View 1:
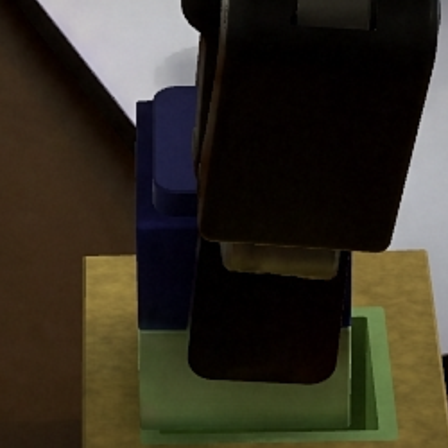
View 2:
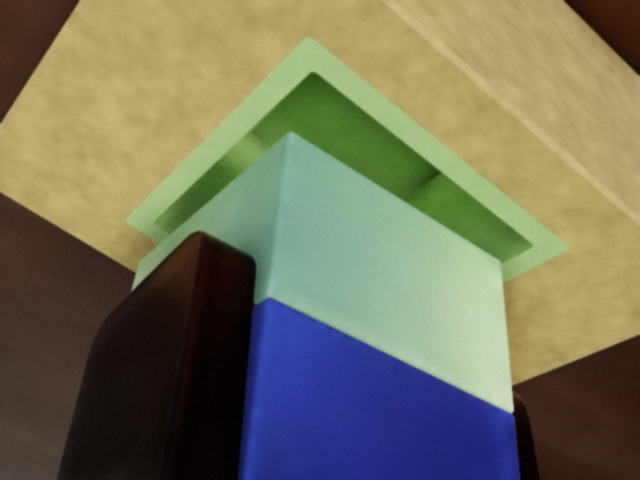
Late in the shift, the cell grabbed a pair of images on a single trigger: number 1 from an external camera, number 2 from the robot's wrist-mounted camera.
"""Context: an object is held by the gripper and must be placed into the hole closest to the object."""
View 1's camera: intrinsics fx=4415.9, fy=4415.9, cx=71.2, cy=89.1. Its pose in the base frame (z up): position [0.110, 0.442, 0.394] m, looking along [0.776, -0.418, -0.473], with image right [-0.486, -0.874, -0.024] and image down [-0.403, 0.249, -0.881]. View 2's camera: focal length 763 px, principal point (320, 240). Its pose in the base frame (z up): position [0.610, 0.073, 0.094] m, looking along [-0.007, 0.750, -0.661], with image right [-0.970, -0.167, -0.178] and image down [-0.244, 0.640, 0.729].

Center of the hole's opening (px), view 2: (334, 233)
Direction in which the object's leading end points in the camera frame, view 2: [0.07, -0.80, 0.60]
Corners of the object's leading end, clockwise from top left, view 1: (140, 299), (342, 296), (349, 428), (140, 431)
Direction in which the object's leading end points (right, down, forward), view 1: [0.03, 0.81, 0.59]
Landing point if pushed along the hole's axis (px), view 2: (318, 246)
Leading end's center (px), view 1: (243, 362)
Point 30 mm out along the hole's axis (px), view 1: (264, 205)
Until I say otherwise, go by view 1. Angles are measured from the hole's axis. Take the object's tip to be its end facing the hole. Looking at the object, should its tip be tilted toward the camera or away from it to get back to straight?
toward
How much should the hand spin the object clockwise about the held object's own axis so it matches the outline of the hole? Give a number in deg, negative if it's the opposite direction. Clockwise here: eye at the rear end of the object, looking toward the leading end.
-1
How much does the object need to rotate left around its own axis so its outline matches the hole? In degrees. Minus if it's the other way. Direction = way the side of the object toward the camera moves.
-1
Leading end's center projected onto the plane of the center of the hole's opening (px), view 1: (243, 375)
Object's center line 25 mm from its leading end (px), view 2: (296, 458)
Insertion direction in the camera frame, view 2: [0.18, -0.73, 0.66]
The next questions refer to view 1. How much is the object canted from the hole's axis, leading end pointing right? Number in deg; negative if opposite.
0
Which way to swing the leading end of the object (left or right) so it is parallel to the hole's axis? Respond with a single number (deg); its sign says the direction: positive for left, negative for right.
0
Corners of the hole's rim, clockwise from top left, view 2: (152, 222), (312, 70), (535, 246), (348, 346)
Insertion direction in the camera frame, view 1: [0.02, 0.88, 0.47]
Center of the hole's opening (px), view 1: (265, 374)
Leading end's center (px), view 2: (314, 260)
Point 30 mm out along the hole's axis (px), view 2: (281, 461)
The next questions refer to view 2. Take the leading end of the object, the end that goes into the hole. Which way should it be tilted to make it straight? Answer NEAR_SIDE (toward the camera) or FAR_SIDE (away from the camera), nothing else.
FAR_SIDE
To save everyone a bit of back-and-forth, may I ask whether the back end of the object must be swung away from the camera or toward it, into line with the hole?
Toward
